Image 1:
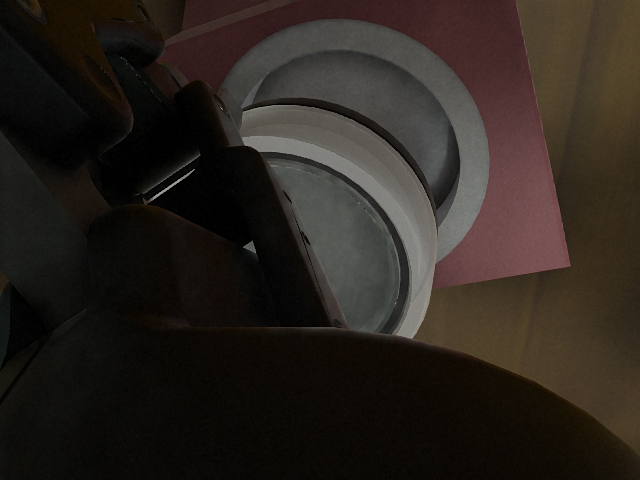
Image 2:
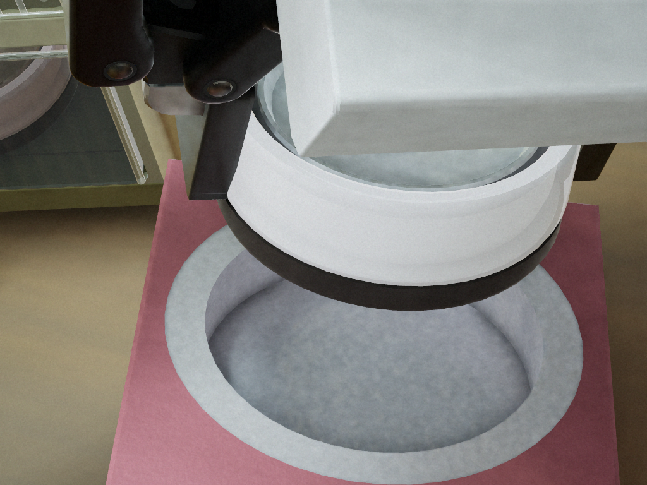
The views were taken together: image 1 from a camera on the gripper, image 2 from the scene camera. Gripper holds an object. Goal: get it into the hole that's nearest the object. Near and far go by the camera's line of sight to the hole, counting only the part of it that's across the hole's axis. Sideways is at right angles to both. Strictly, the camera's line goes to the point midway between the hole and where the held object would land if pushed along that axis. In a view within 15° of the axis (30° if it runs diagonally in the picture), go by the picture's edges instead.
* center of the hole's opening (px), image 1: (341, 166)
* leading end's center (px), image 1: (307, 221)
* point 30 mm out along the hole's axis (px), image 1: (320, 209)
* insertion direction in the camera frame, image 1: [0.22, -0.49, 0.84]
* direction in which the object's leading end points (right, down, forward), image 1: [0.23, -0.48, 0.84]
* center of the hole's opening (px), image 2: (374, 327)
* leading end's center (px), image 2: (387, 196)
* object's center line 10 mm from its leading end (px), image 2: (393, 157)
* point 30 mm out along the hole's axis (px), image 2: (390, 220)
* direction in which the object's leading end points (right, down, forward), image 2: [-0.10, 0.76, 0.65]
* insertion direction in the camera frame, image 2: [-0.09, 0.75, 0.65]
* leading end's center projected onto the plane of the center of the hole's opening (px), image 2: (369, 315)
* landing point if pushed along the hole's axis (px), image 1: (332, 172)
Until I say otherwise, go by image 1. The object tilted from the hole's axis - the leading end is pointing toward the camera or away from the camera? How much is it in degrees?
0 degrees
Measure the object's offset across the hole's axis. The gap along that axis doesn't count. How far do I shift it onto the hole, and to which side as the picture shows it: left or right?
1.8 mm to the right
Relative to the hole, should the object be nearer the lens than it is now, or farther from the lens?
Nearer
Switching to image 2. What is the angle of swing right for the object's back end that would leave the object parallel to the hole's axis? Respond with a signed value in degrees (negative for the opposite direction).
0
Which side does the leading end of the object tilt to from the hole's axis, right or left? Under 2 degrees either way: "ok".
ok
